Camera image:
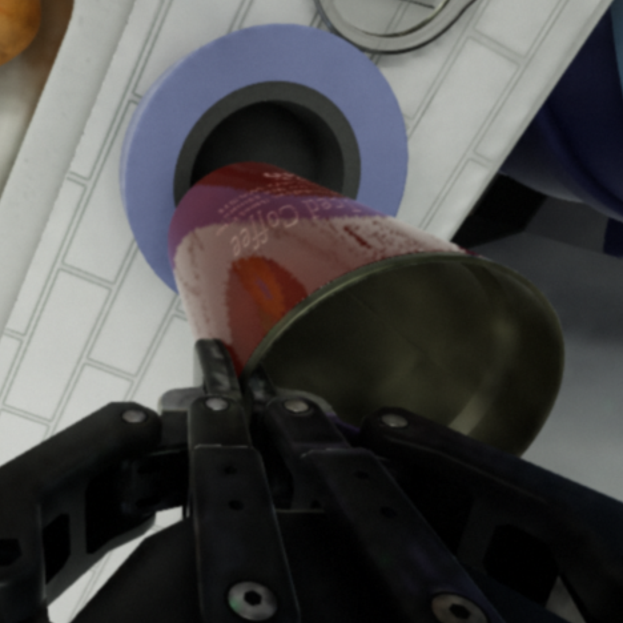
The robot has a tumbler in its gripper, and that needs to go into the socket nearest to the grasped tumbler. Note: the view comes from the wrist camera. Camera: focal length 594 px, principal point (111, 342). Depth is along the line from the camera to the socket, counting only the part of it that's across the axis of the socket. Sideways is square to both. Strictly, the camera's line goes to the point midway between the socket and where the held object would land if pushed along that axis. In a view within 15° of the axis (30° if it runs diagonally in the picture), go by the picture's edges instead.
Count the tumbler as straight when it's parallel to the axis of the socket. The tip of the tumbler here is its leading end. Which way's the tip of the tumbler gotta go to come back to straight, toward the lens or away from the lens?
Away
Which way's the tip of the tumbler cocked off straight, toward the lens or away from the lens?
Toward
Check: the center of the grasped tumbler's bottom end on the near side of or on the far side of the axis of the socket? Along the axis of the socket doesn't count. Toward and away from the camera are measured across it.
Near side
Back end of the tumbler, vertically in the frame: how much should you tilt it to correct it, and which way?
4.7°, up
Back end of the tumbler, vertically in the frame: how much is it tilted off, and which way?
4.7°, down
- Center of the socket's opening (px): (267, 183)
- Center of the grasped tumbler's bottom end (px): (240, 237)
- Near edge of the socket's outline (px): (202, 143)
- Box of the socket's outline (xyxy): [190, 100, 344, 260]
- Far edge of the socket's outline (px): (328, 222)
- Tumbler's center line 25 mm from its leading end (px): (256, 256)
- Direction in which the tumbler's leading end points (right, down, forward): [-0.10, -0.48, 0.87]
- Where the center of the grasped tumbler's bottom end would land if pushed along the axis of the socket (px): (231, 230)
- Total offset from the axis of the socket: 26.9 mm
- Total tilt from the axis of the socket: 7.6°
